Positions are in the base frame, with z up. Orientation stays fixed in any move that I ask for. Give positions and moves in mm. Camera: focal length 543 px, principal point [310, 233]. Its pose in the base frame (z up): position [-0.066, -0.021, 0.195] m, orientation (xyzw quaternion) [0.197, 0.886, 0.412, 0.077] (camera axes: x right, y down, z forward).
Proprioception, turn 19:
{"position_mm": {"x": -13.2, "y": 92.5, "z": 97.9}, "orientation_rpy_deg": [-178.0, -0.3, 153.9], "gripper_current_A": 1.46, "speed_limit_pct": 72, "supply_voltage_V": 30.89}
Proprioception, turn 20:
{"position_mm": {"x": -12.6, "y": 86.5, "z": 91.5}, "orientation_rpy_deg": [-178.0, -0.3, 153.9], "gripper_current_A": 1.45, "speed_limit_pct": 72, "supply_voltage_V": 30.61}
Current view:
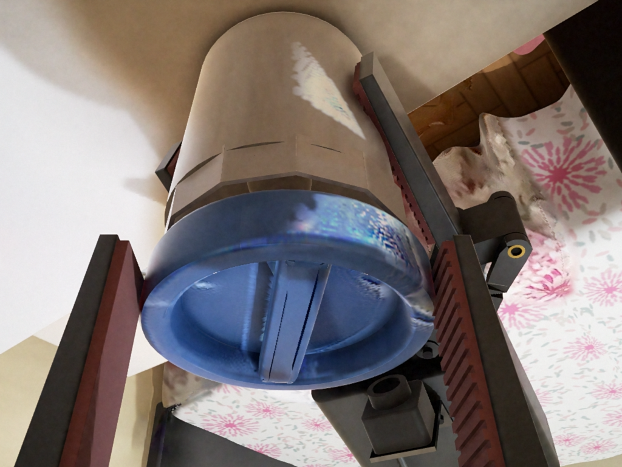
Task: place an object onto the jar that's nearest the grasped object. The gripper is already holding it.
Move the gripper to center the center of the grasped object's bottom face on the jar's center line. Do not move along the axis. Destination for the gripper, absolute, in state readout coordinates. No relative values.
{"x": -13.9, "y": 81.1, "z": 91.5}
